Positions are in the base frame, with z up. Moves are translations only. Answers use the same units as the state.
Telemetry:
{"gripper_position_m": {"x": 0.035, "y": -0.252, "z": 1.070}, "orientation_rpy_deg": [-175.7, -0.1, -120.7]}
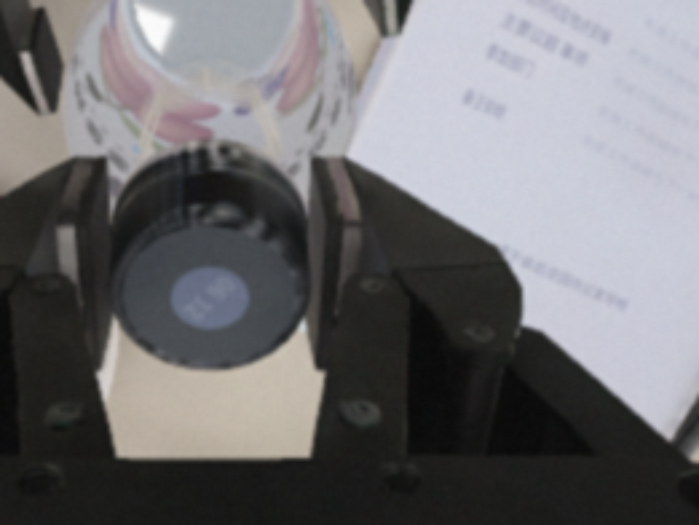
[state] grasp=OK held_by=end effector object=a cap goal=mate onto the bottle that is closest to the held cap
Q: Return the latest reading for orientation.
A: [-175.7, -0.1, -120.7]
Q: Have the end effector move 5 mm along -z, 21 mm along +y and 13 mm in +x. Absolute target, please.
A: {"x": 0.048, "y": -0.231, "z": 1.065}
